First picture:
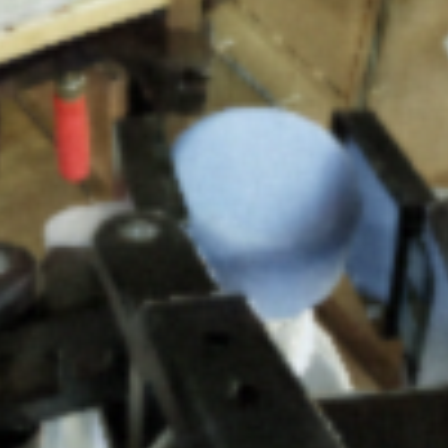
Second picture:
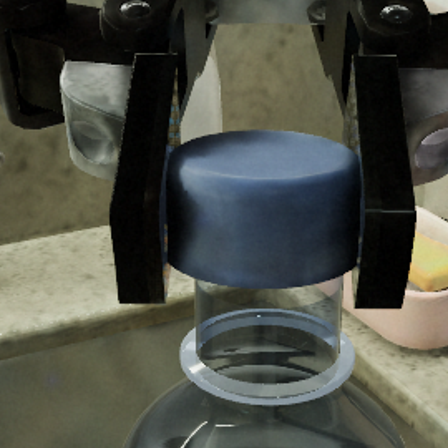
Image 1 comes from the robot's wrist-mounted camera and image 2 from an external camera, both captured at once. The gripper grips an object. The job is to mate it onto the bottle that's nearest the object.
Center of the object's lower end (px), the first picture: [250, 238]
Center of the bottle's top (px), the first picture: [232, 323]
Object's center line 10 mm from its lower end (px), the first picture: [259, 200]
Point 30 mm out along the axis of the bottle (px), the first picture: [254, 209]
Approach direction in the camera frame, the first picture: [0.06, 0.71, 0.70]
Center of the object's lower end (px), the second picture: [262, 250]
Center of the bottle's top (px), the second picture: [267, 345]
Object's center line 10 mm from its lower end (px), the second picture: [263, 189]
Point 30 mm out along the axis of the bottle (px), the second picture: [271, 180]
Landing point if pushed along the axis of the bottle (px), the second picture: [260, 355]
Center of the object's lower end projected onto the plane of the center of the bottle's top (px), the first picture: [237, 308]

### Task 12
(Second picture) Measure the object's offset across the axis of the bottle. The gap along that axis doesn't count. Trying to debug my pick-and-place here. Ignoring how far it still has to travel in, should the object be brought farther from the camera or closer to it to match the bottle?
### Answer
Farther

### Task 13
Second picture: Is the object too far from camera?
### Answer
No

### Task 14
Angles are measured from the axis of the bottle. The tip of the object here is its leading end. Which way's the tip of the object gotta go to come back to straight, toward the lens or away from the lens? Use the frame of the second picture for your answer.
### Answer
Away

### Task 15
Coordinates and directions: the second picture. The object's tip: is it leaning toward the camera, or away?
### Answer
toward
